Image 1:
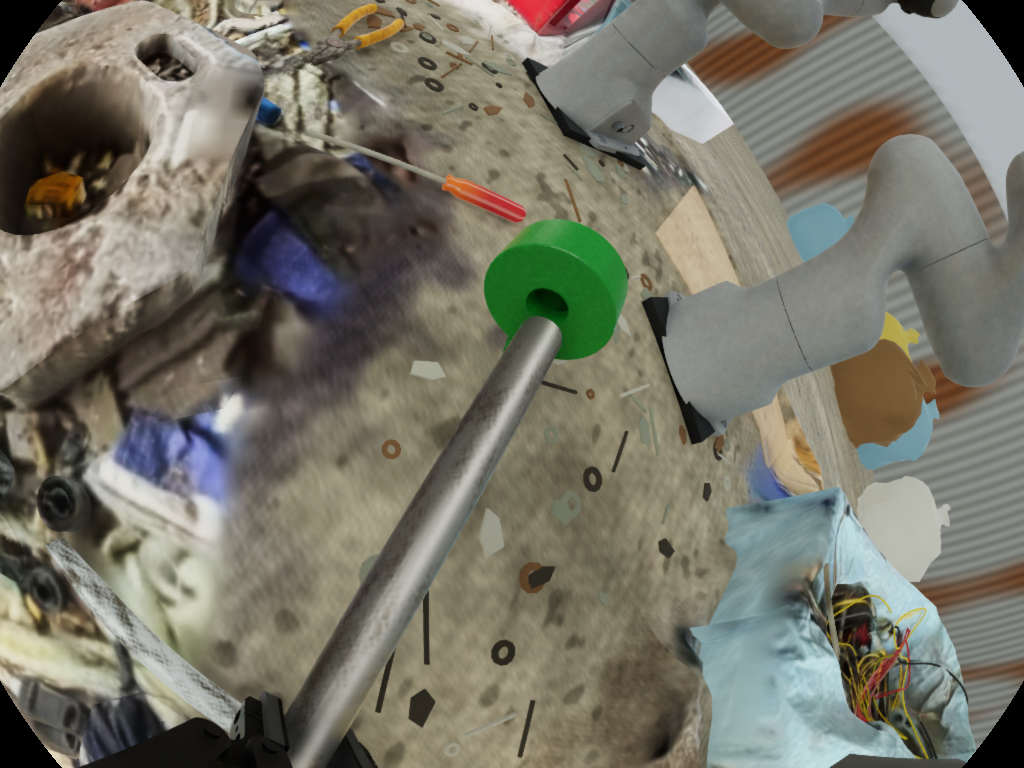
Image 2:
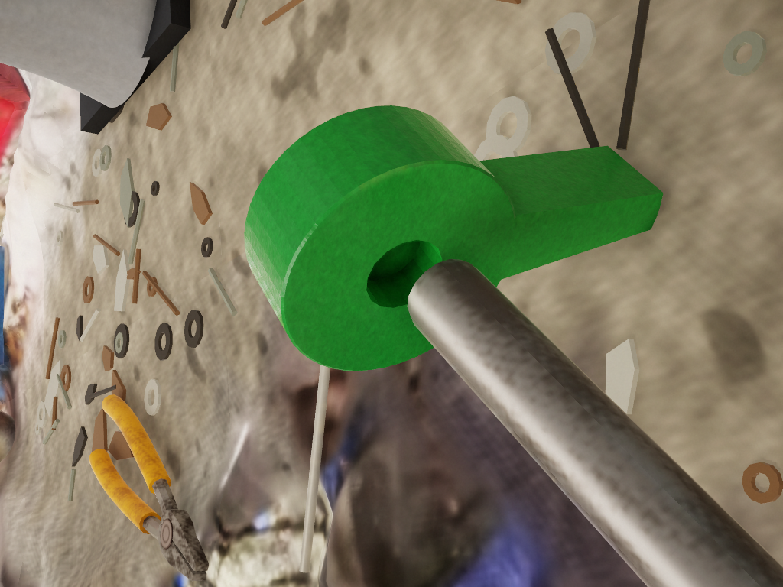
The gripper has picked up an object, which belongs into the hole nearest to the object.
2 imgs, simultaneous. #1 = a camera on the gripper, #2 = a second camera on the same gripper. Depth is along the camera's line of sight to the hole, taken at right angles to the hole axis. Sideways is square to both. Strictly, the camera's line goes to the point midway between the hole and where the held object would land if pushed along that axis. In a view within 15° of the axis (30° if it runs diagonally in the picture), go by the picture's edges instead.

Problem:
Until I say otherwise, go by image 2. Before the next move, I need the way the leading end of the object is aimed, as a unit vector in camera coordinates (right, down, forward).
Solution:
[-0.53, -0.59, 0.61]
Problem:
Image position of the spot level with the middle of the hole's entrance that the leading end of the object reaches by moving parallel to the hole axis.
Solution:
[415, 259]
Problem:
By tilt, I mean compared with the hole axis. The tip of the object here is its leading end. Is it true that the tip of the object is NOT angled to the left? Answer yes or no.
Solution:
no
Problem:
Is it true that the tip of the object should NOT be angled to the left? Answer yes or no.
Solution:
yes
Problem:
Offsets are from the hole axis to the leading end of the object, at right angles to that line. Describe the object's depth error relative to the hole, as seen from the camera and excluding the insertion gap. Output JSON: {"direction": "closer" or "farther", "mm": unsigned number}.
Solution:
{"direction": "closer", "mm": 2}
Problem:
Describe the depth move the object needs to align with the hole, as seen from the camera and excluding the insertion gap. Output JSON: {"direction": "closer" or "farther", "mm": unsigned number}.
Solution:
{"direction": "farther", "mm": 2}
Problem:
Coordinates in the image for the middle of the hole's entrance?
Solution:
[404, 274]
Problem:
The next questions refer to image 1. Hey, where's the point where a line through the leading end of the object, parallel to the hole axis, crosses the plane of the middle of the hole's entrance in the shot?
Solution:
[552, 315]
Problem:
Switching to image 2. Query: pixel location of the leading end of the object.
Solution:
[439, 290]
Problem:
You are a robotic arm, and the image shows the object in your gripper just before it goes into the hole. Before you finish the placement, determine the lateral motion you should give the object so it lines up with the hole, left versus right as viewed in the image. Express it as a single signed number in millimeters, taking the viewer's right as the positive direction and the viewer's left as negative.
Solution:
-5 mm
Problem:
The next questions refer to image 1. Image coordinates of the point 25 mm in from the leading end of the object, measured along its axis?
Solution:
[521, 368]
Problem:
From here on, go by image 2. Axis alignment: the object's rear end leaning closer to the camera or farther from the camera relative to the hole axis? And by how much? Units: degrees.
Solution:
3° farther
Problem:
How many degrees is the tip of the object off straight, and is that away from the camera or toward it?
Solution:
3°, toward the camera
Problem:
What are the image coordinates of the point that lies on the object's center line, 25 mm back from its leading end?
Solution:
[496, 349]
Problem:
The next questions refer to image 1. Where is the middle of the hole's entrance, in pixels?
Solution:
[546, 307]
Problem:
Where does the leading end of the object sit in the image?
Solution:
[543, 331]
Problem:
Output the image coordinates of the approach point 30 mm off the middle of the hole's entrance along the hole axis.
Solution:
[524, 344]
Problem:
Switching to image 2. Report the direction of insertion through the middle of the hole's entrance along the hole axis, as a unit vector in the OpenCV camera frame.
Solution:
[-0.44, -0.61, 0.66]
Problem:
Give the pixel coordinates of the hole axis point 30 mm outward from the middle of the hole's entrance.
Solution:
[457, 346]
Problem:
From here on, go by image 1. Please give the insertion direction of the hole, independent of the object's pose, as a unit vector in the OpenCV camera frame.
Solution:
[0.40, -0.69, 0.60]
